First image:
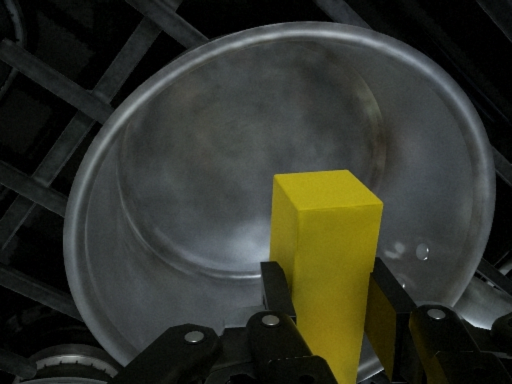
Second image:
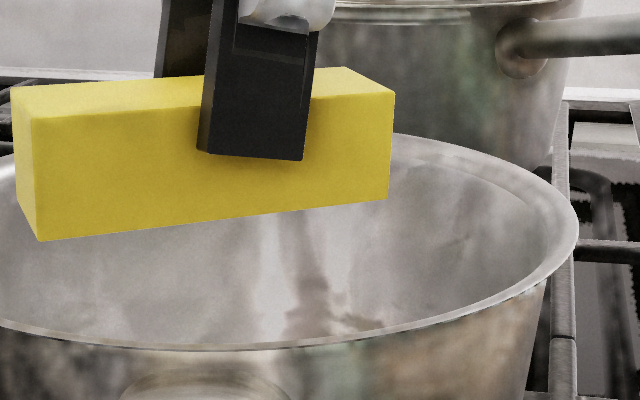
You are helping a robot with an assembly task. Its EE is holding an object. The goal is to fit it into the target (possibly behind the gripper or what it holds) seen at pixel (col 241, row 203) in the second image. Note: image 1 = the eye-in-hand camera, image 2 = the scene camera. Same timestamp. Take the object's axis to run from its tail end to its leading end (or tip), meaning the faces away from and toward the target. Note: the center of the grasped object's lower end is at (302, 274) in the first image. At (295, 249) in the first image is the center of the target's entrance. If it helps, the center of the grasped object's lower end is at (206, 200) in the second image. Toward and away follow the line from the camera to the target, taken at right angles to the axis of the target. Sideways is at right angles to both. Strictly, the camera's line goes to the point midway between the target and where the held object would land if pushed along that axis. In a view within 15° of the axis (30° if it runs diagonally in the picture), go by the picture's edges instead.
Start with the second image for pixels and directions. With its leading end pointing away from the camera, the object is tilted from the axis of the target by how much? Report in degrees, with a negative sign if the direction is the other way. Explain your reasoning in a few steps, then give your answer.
If it were straight, the object would be seen about 72° from end-on
It's seen about 69° from end-on
Its tail end leans 72 - 69 = 3° closer to the camera, so its leading end points farther from the camera
=> 3

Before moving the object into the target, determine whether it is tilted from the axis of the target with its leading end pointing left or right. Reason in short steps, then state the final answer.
Leading end at (206, 200)
10 mm back along its center line: (207, 158)
If it were straight, that would be at (205, 158)
The difference has a component of 1.8 px right
At about 4.46 px/mm, that's 1.8 / 4.46 = 0.4 mm
Its tail end leans asin(0.4 / 10) = 2° that way, so its leading end points left
=> Left

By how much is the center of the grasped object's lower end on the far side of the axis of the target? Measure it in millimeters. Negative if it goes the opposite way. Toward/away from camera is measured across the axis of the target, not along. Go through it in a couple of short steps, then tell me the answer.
The second image: leading end at (206, 200), target at (241, 203)
The first image: leading end at (302, 274), target at (295, 249)
Let g be the gap along the axis, d the offset away from the second image's camera, and s the offset to the right in the second image
s ≈ -7.9 mm
In the second image it looks 0.9 mm out along the axis: 0.95 g + 0.31 d + 0.01 s = 0.9
In the first image it looks 9.3 mm out along the axis: 0.59 g - 0.57 d - 0.58 s = 9.3
Solving: g = 2.8 mm, d = -5.4 mm
=> -5.4
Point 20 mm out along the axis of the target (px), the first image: (311, 282)
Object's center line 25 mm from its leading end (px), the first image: (327, 318)
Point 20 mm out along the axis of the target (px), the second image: (239, 120)
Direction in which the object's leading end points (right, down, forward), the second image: [-0.04, 0.94, 0.35]
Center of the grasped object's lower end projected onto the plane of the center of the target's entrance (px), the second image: (207, 211)
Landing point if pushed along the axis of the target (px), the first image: (300, 270)
